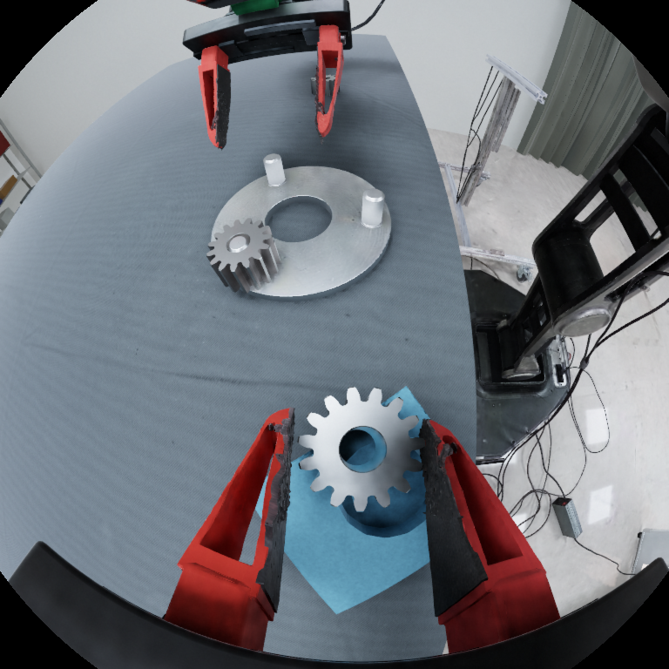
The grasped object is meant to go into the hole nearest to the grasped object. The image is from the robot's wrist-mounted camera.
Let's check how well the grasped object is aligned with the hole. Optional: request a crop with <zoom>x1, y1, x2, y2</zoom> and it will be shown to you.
<zoom>210, 280, 530, 600</zoom>
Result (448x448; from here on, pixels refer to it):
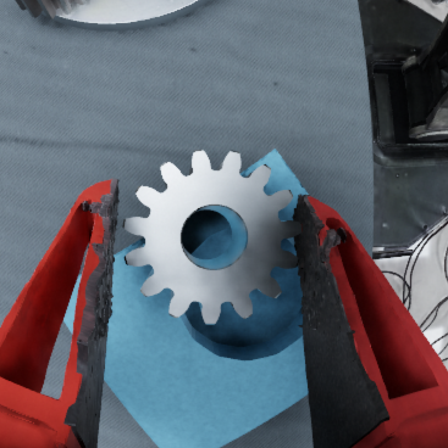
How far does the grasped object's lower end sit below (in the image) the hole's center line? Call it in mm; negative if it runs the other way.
-19
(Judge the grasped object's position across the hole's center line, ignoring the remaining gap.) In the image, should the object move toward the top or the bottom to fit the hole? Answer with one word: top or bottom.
bottom
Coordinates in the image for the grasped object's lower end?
[206, 234]
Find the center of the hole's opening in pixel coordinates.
[251, 293]
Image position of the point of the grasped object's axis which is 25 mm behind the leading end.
[214, 237]
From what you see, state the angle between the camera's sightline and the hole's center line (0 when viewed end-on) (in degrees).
13°
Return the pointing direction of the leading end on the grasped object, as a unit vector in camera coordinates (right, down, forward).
[0.01, 0.37, 0.93]
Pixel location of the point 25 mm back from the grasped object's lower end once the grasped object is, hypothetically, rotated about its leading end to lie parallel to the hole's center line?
[211, 236]
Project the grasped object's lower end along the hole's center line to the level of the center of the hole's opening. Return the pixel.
[205, 234]
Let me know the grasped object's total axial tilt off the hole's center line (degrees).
2°
